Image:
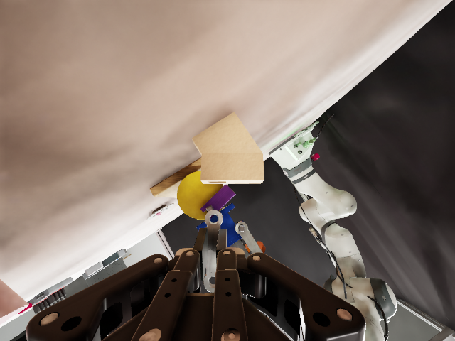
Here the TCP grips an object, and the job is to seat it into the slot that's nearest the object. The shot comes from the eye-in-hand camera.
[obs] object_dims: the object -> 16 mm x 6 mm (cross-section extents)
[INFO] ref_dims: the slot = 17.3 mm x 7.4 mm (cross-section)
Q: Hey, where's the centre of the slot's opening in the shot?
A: [217, 182]
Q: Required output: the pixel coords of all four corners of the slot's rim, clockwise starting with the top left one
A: [208, 181], [226, 181], [226, 183], [209, 183]
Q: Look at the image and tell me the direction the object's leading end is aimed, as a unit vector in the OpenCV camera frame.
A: [0.00, -0.98, 0.18]
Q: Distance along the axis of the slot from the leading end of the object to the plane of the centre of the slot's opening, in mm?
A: 27 mm
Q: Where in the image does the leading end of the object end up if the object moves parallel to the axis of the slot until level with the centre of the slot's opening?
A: [214, 181]
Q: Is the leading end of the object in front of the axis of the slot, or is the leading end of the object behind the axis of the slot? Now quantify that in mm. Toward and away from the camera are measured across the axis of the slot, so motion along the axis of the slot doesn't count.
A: Hard to tell from this view: probably between 18 mm in front and 1 mm behind. A closer look or another angle would help.
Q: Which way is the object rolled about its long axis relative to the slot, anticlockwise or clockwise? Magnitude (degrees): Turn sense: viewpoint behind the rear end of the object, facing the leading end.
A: clockwise, 1 degree
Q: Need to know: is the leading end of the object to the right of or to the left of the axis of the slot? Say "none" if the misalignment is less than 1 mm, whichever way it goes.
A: left
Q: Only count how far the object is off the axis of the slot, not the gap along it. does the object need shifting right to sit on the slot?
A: yes
